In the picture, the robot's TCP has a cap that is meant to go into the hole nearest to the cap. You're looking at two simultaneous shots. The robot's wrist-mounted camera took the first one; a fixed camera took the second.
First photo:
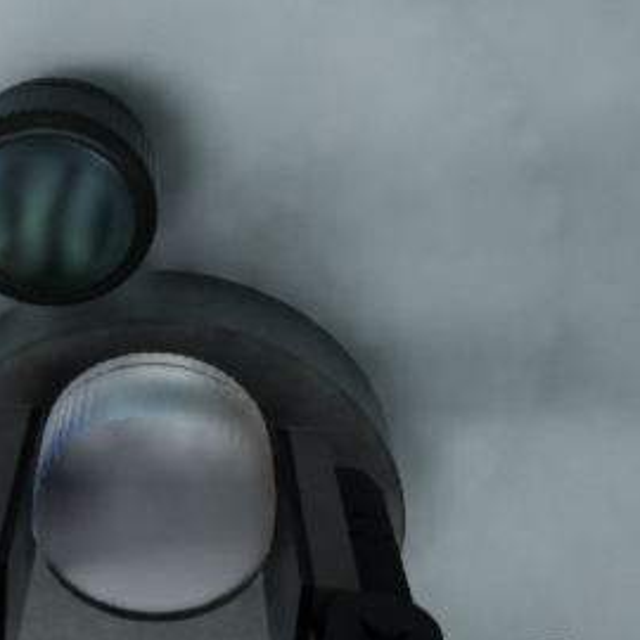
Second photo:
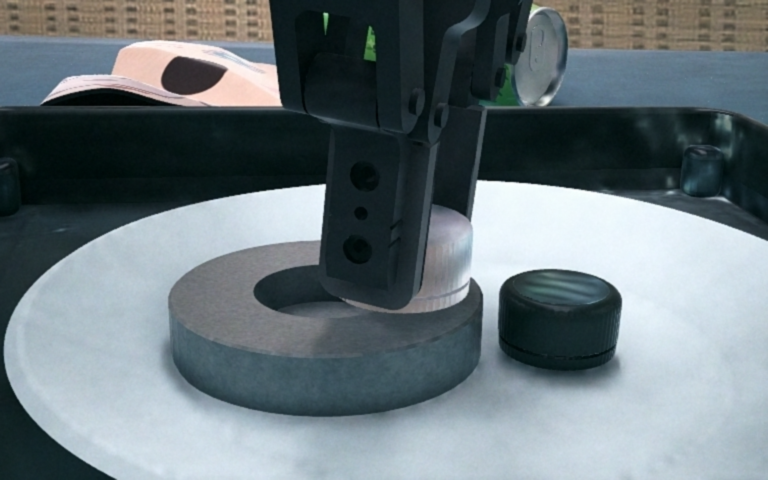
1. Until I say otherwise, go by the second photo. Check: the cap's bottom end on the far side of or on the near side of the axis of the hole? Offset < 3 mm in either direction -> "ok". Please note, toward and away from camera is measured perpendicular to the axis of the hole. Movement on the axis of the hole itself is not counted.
Near side
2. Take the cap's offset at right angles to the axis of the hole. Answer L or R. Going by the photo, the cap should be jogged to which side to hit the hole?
L
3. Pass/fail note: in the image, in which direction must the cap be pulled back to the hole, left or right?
Left
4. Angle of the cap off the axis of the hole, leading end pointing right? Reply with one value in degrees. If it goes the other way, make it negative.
+0.1
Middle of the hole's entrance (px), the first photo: (153, 534)
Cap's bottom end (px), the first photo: (155, 445)
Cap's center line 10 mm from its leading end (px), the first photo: (153, 490)
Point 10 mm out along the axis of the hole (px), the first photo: (151, 580)
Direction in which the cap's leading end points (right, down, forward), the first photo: [0.05, -0.43, 0.90]
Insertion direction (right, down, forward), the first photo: [0.04, -0.43, 0.90]
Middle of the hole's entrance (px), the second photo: (326, 289)
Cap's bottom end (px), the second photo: (400, 288)
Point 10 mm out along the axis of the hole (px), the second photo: (326, 250)
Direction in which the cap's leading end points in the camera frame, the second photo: [-0.01, 0.95, 0.32]
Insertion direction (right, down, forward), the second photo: [-0.02, 0.95, 0.32]
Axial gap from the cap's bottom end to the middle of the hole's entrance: 3 mm
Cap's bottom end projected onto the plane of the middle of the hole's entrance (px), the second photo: (400, 299)
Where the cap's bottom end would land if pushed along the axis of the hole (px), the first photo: (156, 433)
